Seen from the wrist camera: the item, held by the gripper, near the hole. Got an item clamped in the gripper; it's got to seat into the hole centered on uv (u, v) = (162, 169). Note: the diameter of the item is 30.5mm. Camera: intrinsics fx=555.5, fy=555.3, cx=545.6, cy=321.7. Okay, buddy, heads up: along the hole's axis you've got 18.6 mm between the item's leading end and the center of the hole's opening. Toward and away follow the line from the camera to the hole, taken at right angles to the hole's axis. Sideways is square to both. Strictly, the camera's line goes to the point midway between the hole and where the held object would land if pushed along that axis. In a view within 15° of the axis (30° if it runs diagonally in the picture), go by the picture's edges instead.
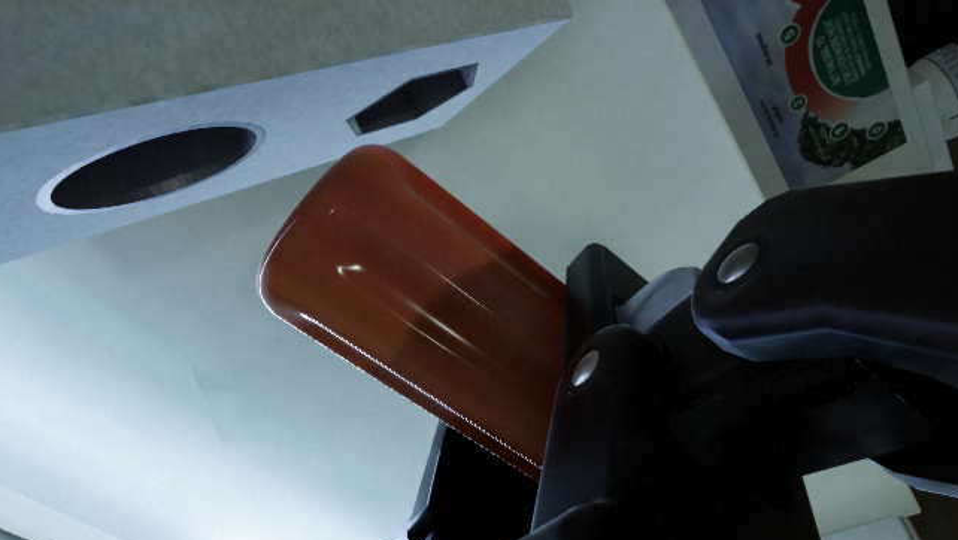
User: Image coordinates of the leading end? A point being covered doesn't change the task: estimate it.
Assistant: (308, 212)
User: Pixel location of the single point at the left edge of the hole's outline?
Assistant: (56, 206)
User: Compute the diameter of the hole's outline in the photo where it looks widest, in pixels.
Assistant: 215
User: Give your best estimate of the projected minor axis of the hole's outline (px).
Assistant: 57
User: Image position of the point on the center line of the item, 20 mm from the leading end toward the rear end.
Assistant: (419, 291)
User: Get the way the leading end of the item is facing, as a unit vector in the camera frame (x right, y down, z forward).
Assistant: [-0.77, -0.58, -0.28]
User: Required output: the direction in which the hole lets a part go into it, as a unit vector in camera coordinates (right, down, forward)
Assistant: [-0.42, -0.89, -0.20]
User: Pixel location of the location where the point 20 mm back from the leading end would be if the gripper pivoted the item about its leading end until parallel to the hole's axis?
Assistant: (372, 329)
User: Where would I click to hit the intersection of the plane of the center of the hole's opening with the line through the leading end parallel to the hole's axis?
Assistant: (242, 92)
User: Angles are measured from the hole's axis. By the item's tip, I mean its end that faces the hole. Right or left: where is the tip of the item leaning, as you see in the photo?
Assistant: left
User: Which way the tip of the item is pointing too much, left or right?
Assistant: It points too much to the left.
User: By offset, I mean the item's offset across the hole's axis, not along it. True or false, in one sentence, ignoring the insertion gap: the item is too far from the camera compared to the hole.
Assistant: False, it is not too far from the camera.
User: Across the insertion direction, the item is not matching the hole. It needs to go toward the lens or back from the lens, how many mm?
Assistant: Back from the lens, 22.5 mm.
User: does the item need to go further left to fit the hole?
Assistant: yes
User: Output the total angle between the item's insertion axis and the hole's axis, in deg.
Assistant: 27
